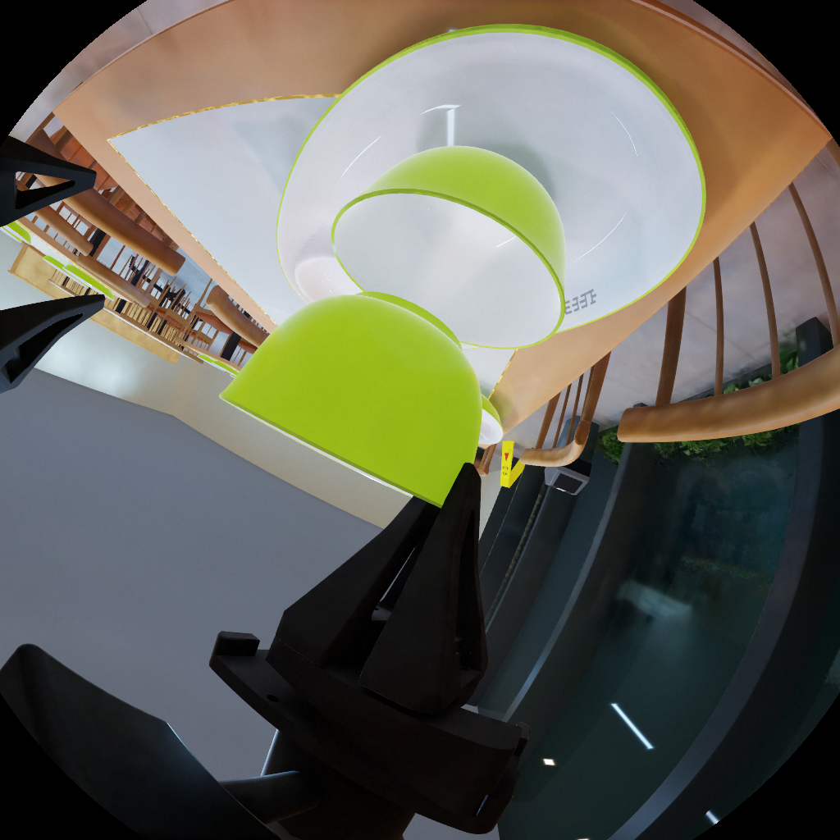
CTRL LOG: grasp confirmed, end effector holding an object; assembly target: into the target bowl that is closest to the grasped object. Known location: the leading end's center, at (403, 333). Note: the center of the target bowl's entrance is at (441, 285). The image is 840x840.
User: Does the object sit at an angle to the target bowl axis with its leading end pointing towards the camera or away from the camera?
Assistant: Away
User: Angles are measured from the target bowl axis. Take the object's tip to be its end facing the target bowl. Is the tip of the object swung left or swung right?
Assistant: It's swung right.
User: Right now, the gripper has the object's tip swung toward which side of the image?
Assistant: Right
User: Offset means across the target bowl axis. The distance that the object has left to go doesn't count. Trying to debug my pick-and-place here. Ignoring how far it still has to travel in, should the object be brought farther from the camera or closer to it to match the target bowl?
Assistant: Closer
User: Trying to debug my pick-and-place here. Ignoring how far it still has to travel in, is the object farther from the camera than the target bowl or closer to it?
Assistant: Farther
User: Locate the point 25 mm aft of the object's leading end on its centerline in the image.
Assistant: (379, 378)
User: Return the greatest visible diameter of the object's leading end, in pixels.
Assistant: 129
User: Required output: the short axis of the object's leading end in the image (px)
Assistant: 54
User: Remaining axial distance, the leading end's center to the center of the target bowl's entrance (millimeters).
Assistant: 24.4 mm
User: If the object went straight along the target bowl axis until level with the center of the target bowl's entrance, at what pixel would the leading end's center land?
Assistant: (423, 292)
